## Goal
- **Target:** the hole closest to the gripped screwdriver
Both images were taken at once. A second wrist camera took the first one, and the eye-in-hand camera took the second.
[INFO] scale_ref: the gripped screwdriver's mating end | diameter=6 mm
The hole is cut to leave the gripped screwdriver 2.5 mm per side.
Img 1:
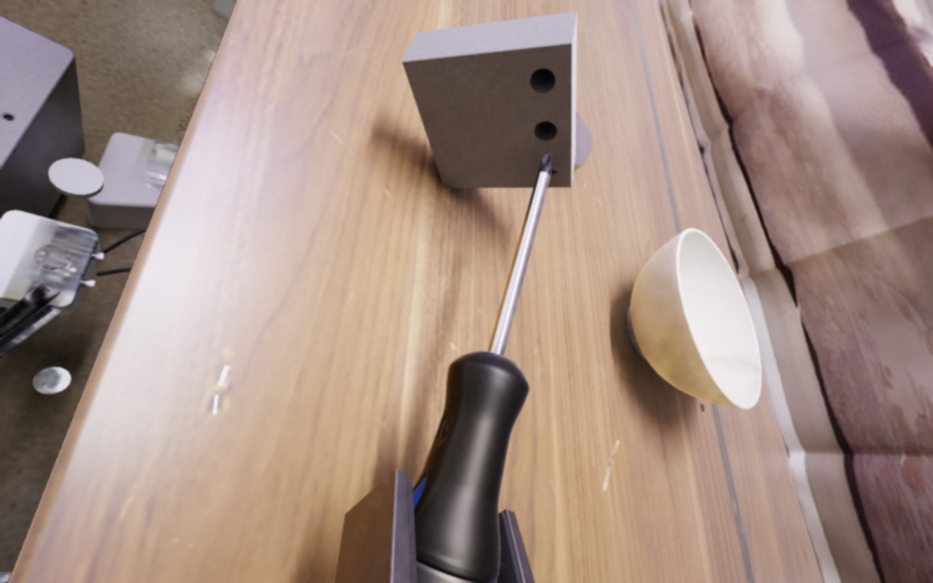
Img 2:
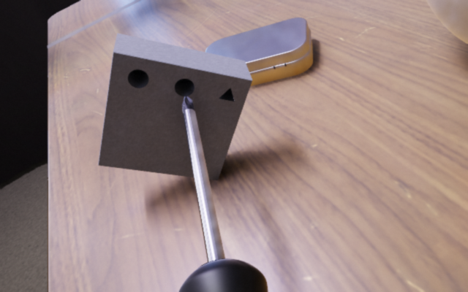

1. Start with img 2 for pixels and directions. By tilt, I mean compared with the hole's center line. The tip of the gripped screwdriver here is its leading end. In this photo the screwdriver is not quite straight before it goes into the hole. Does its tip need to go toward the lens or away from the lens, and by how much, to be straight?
Away from the lens, 6°
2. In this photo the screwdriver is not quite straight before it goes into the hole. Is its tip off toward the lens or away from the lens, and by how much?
Toward the lens, 6°
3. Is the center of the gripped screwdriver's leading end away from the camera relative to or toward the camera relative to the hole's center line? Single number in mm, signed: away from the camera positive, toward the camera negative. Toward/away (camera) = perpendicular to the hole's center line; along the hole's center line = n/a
-4
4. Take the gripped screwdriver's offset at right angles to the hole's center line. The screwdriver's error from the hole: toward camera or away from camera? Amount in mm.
Toward camera, 4 mm.
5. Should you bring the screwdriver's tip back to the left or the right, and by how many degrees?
The right, 2°
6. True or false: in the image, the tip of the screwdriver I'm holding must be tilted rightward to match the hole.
True
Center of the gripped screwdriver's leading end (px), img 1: (549, 154)
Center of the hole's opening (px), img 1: (545, 131)
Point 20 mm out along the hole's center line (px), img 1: (540, 158)
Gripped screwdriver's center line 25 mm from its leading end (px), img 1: (538, 195)
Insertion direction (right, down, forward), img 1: [0.22, -0.83, 0.51]
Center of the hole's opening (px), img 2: (184, 87)
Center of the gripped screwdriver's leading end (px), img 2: (186, 97)
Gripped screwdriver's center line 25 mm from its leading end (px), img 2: (191, 127)
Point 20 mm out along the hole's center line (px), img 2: (186, 106)
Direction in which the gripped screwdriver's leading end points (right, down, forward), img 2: [-0.19, -0.66, 0.73]
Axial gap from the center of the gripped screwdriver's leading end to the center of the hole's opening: 18 mm
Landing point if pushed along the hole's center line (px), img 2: (184, 80)
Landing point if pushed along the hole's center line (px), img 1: (553, 129)
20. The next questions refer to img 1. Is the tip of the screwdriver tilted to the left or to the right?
The tip is tilted to the right.
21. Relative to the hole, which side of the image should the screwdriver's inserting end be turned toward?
Left
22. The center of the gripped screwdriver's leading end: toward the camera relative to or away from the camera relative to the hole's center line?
Toward
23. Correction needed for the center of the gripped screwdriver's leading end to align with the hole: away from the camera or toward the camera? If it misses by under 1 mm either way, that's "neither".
Away
